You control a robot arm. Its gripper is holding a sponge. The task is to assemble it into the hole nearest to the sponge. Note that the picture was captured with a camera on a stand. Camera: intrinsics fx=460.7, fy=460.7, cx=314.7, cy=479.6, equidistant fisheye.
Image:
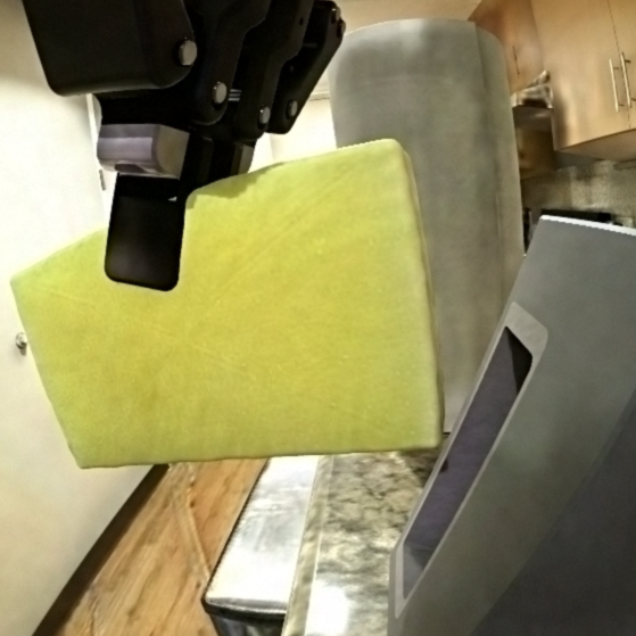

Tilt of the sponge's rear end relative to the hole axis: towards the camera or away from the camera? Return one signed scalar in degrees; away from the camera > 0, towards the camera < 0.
16

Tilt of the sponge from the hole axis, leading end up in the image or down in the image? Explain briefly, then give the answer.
Leading end at [432, 293]
50 mm back along its center line: [230, 323]
If it were straight, that would be at [218, 234]
The difference has a component of 79.4 px down in the image
At about 4.09 px/mm, that's 79.4 / 4.09 = 19.4 mm
Its rear end leans asin(19.4 / 50) = 23° that way, so its leading end points up in the image
So: up

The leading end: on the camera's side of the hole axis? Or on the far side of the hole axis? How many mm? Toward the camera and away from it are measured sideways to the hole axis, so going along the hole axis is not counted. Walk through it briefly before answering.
Leading end at [432, 293], hole at [455, 472]
Gap along the axis ≈ 19.5 mm
Pushed straight in, it lands at [510, 323]
Its miss has a component of 4.2 px towards the camera
Scale that way ≈ 1.35 px/mm
Offset = 4.2 / 1.35 = 3.1 mm
So: camera's side, 3.1 mm

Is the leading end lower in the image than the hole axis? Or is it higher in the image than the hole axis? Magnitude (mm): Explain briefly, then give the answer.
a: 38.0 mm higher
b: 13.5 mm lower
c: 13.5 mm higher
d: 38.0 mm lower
Leading end at [432, 293], hole at [455, 472]
Gap along the axis ≈ 19.5 mm
Pushed straight in, it lands at [510, 323]
Its miss has a component of 160.6 px up in the image
Scale that way ≈ 4.23 px/mm
Offset = 160.6 / 4.23 = 38.0 mm
So: a

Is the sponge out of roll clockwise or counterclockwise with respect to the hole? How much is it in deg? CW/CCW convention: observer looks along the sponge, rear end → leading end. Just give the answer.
0°

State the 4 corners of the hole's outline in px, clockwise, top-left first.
[505, 324], [535, 358], [403, 603], [402, 542]

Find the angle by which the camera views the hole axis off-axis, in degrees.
72°

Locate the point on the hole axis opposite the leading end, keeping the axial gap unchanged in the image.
[380, 449]
